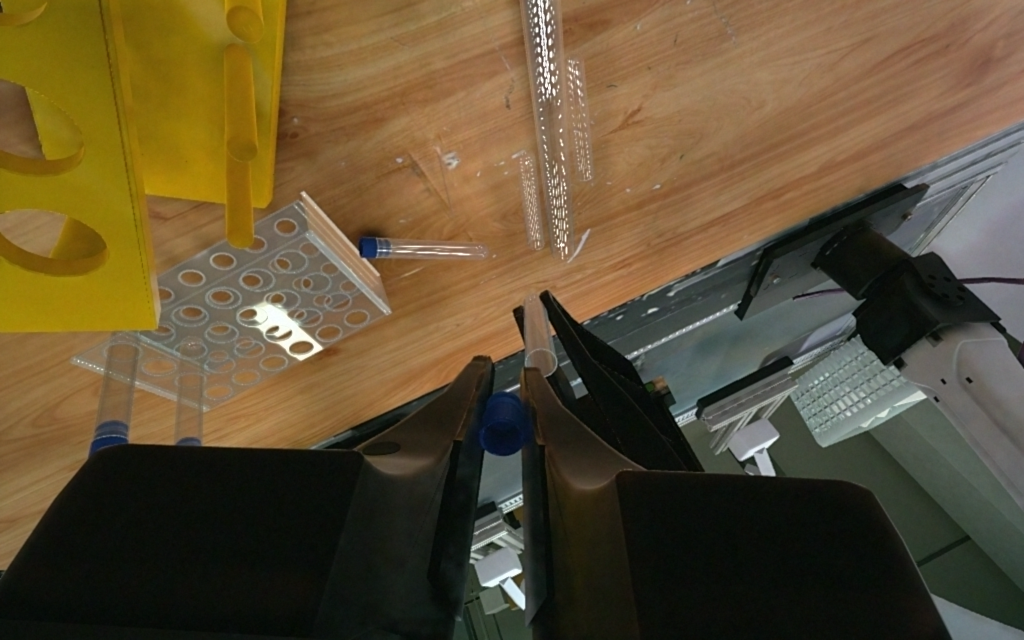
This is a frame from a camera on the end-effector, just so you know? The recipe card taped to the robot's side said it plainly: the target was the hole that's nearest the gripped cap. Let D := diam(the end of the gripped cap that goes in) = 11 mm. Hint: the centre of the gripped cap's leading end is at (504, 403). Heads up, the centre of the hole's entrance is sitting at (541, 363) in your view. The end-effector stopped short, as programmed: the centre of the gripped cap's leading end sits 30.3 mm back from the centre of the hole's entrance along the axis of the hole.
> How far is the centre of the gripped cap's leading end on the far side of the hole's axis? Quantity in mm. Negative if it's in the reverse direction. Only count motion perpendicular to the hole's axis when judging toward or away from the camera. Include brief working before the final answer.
Leading end at (504, 403), hole at (541, 363)
Gap along the axis ≈ 30.3 mm
Pushed straight in, it lands at (506, 360)
Its miss has a component of 3.4 px towards the camera
Scale that way ≈ 2.38 px/mm
Offset = 3.4 / 2.38 = 1.4 mm
=> -1.4
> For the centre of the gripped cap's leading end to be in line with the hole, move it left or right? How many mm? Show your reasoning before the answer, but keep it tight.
Leading end at (504, 403), hole at (541, 363)
Gap along the axis ≈ 30.3 mm
Pushed straight in, it lands at (506, 360)
Its miss has a component of 34.3 px left
Scale that way ≈ 2.65 px/mm
Offset = 34.3 / 2.65 = 12.9 mm
=> Right, 12.9 mm
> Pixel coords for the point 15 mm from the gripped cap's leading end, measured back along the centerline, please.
(502, 434)
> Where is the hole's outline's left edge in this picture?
(525, 363)
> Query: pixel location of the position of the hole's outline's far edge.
(541, 376)
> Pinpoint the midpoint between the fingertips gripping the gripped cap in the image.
(506, 358)
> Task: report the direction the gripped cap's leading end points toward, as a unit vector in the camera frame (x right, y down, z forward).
[0.02, -0.39, 0.92]
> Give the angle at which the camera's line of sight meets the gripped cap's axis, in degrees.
34°
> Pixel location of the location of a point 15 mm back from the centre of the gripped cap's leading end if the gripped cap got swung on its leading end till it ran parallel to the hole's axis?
(503, 432)
